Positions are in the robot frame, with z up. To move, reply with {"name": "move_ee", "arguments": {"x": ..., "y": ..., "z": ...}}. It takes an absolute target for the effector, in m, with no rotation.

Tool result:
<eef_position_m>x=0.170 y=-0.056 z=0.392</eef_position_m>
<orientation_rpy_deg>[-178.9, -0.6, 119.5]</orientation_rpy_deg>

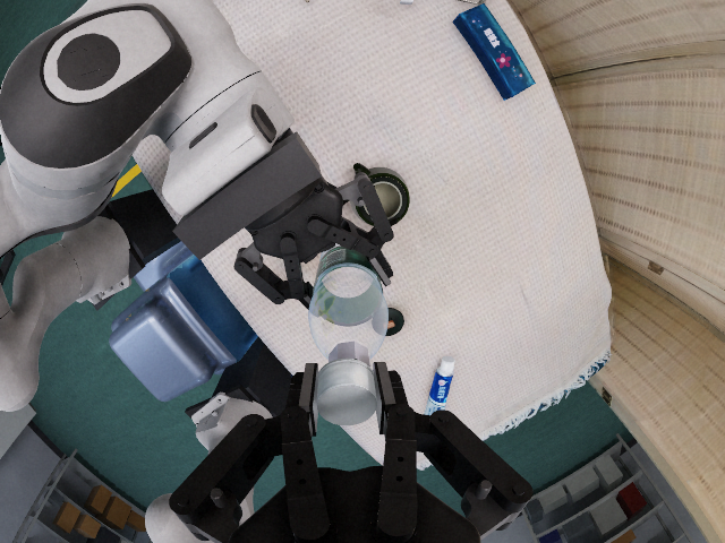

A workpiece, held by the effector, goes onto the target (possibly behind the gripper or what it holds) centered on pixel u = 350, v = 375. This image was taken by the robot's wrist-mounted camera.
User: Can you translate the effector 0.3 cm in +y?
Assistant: {"name": "move_ee", "arguments": {"x": 0.170, "y": -0.053, "z": 0.392}}
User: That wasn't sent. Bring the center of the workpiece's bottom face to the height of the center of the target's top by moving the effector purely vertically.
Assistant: {"name": "move_ee", "arguments": {"x": 0.170, "y": -0.056, "z": 0.385}}
